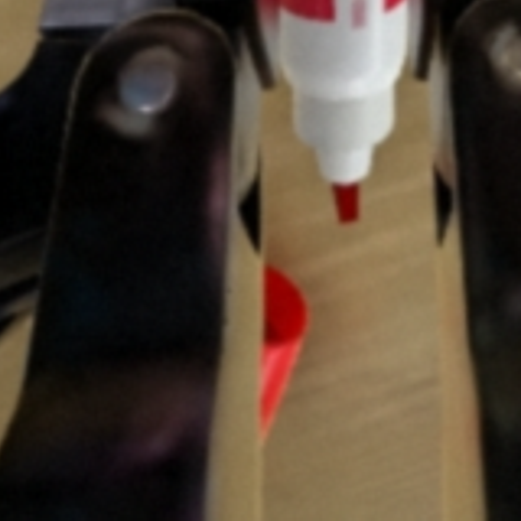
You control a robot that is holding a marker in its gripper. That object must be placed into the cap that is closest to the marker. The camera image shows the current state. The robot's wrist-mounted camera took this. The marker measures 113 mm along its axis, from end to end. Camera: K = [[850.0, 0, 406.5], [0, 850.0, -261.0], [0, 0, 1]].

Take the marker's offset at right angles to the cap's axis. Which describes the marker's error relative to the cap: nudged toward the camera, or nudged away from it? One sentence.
It's nudged toward the camera.
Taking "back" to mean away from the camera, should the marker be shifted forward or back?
back
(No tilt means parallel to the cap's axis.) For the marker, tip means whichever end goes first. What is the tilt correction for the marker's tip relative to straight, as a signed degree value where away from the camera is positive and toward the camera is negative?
-6°
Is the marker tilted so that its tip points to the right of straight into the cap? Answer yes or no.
yes
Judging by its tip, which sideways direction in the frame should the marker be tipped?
Left
